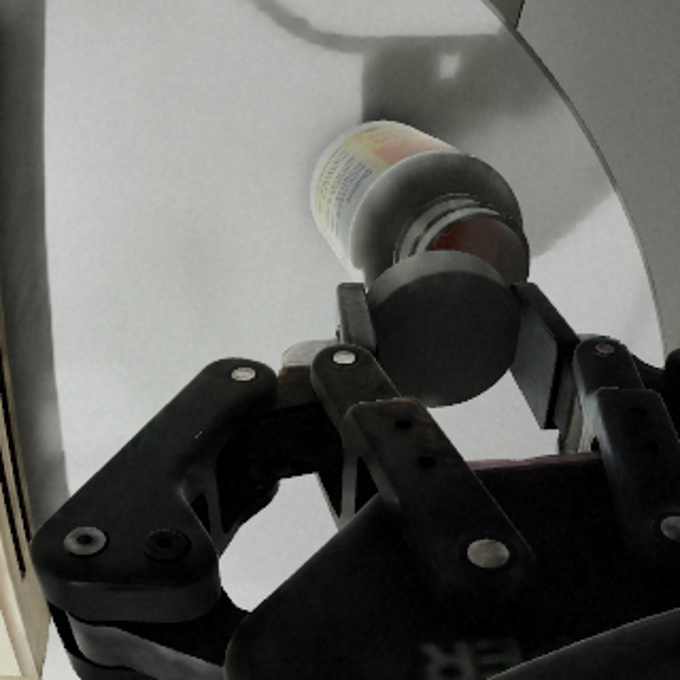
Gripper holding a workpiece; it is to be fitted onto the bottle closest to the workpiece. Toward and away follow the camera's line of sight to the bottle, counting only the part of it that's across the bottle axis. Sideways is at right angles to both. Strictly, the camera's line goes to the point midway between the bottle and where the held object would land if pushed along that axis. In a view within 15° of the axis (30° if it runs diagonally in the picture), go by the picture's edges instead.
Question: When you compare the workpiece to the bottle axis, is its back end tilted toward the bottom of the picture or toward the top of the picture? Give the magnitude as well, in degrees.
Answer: 11 degrees down
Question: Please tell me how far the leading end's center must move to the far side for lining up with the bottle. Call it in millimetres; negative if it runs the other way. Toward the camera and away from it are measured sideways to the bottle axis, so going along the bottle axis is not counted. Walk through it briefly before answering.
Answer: Leading end at [435, 320], bottle at [475, 274]
Gap along the axis ≈ 11.7 mm
Pushed straight on, it lands at [421, 303]
Its miss has a component of 17.4 px to the near side
Scale that way ≈ 3.14 px/mm
Offset = 17.4 / 3.14 = 5.5 mm
=> 5.5
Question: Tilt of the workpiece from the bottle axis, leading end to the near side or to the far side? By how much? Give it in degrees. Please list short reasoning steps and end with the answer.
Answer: Leading end at [435, 320]
10 mm back along its center line: [443, 342]
If it were straight, that would be at [449, 337]
The difference has a component of 0.8 px to the near side
At about 3.39 px/mm, that's 0.8 / 3.39 = 0.2 mm
Its back end leans asin(0.2 / 10) = 1° that way, so its leading end points to the far side
=> 1 degree to the far side
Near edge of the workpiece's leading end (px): [384, 270]
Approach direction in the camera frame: [-0.18, -0.29, 0.94]
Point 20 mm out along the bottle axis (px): [506, 301]
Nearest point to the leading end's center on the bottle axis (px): [492, 289]
